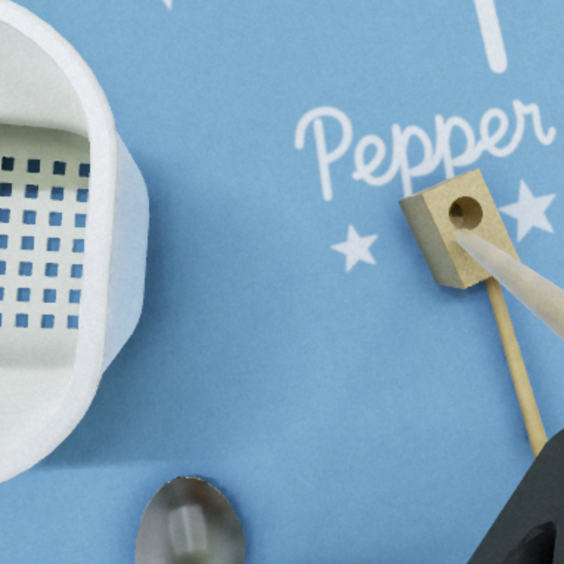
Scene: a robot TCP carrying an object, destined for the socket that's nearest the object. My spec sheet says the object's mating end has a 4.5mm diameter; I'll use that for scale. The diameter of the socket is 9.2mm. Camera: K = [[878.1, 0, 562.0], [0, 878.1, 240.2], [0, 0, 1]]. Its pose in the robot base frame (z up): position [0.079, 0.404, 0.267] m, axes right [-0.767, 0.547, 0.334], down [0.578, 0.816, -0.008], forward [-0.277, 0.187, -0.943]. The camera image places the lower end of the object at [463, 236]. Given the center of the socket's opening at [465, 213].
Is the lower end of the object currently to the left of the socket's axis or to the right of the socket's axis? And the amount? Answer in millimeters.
4 mm left
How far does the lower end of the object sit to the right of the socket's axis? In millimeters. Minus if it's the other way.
-4
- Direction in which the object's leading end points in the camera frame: [-0.24, -0.11, 0.97]
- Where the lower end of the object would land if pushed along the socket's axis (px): [452, 237]
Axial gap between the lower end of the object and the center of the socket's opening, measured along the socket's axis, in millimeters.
Hard to tell from nearly end-on: about 0 to 21 mm. A look from the side would settle it.
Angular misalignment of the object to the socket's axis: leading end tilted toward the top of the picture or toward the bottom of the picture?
Up
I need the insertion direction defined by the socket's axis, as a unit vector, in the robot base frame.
[0.00, 0.00, -1.00]
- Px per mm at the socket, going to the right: 3.7
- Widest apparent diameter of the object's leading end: 17 px
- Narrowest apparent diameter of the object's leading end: 17 px
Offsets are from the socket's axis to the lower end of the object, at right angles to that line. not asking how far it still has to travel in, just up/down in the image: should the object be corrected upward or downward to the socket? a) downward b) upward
b
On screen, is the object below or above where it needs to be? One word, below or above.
below
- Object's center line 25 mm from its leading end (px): [477, 247]
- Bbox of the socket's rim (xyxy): [448, 196, 482, 230]
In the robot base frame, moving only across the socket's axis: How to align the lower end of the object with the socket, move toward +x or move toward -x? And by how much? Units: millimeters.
7 mm -x
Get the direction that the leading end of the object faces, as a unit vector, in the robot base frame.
[-0.14, -0.04, -0.99]
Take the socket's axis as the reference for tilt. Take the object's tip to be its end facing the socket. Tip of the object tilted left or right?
Right
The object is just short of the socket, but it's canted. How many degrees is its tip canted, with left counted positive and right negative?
-6°
